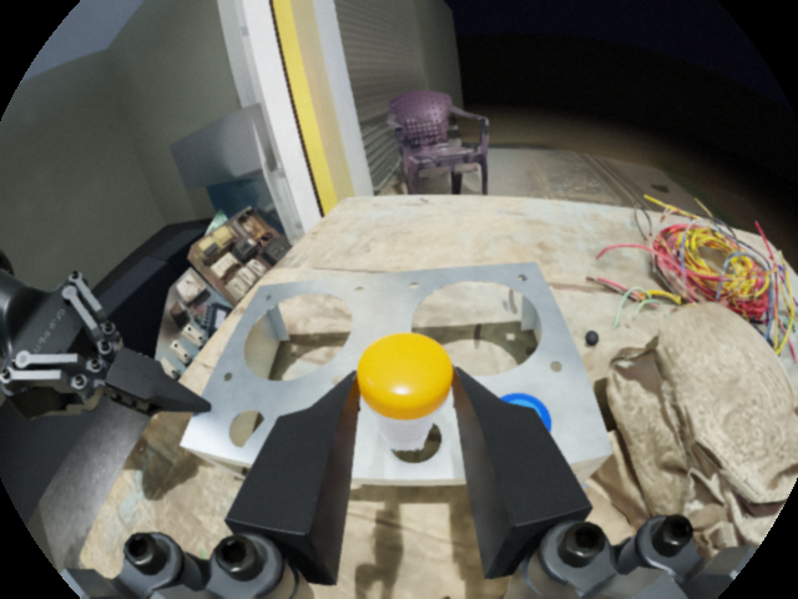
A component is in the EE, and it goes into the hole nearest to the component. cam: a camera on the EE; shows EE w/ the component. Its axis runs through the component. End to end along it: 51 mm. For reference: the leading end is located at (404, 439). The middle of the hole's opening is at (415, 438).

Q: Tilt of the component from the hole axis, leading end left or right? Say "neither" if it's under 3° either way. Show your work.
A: Leading end at (404, 439)
50 mm back along its center line: (404, 359)
If it were straight, that would be at (381, 367)
The difference has a component of 24.9 px right
At about 3.7 px/mm, that's 24.9 / 3.7 = 6.7 mm
Its upper end leans asin(6.7 / 50) = 8° that way, so its leading end points left
Final answer: left
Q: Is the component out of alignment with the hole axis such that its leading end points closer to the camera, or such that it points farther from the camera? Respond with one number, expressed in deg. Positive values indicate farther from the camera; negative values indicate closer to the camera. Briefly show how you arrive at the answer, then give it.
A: If it were straight, the component would be seen about 24° from end-on
It's seen about 26° from end-on
Its upper end leans 26 - 24 = 2° farther from the camera, so its leading end points closer to the camera
Final answer: -2
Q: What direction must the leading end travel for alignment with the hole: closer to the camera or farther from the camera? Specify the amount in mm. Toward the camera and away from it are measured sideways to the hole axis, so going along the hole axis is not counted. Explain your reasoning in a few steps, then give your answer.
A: Leading end at (404, 439), hole at (415, 438)
Gap along the axis ≈ 2.2 mm
Pushed straight in, it lands at (405, 441)
Its miss has a component of 0.0 px closer to the camera
Scale that way ≈ 2.18 px/mm
Offset = 0.0 / 2.18 = 0.0 mm
Final answer: 0.0 mm
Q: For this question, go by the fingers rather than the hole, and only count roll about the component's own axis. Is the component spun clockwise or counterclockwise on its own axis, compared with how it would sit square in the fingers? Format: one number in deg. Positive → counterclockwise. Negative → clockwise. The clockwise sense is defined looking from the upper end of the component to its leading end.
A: 0
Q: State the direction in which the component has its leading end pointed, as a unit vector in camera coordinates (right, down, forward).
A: [0.02, 0.79, 0.61]
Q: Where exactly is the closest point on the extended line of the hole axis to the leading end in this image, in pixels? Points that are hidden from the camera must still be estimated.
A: (414, 436)
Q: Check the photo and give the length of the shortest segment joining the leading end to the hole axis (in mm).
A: 4.0
